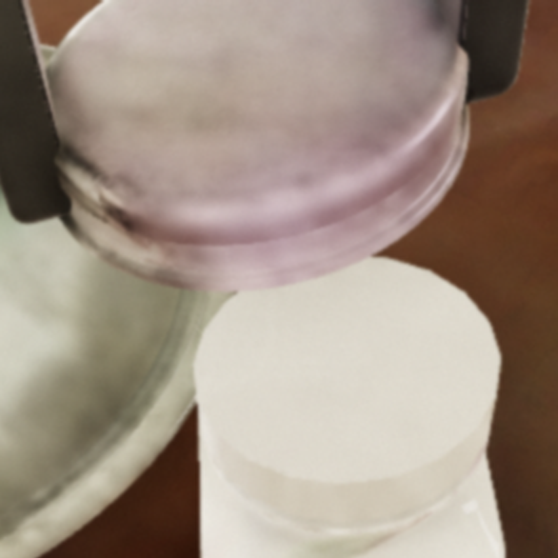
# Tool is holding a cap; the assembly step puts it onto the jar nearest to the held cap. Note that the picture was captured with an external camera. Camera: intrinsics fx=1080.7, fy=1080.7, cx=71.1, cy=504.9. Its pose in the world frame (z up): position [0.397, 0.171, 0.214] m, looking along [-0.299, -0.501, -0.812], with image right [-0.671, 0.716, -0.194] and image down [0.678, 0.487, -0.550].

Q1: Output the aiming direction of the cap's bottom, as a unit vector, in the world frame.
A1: [-0.03, 0.00, -1.00]

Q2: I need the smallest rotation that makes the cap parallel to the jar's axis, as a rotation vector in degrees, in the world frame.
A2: [0, -2, 0]

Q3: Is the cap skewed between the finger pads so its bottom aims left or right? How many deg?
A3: 0°

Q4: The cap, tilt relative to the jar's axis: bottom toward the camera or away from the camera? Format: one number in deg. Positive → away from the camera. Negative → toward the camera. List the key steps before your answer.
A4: If it were straight, the cap would be seen about 52° from end-on
It's seen about 51° from end-on
Its top leans 52 - 51 = 1° toward the camera, so its bottom points away from the camera
So: +1

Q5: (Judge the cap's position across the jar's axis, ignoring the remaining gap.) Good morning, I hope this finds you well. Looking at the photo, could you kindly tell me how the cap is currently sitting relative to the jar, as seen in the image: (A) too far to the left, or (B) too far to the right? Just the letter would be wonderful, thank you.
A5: A

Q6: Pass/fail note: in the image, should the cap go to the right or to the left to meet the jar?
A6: To the right

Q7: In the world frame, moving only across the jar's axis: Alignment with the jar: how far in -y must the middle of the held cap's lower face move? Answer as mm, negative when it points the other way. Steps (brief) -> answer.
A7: Move right ≈ 9.9 mm, along [-0.61, 0.79, 0.00]
Move away from the camera ≈ -3.1 mm, along [-0.79, -0.61, 0.00]
y: 9.9 × 0.79 + -3.1 × -0.61 = 9.7 mm
So: -9.7

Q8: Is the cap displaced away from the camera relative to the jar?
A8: Yes

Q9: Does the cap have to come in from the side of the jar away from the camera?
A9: Yes
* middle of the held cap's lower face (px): (250, 145)
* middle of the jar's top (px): (342, 360)
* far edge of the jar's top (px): (336, 254)
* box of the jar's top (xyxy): [194, 255, 499, 482]
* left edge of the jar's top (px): (193, 369)
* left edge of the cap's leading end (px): (50, 167)
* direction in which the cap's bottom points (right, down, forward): [0.21, 0.53, 0.82]
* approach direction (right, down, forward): [0.19, 0.55, 0.81]
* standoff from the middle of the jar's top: 32.8 mm
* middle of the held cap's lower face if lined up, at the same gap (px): (345, 155)
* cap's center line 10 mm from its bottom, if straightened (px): (244, 64)
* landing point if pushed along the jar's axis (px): (264, 347)
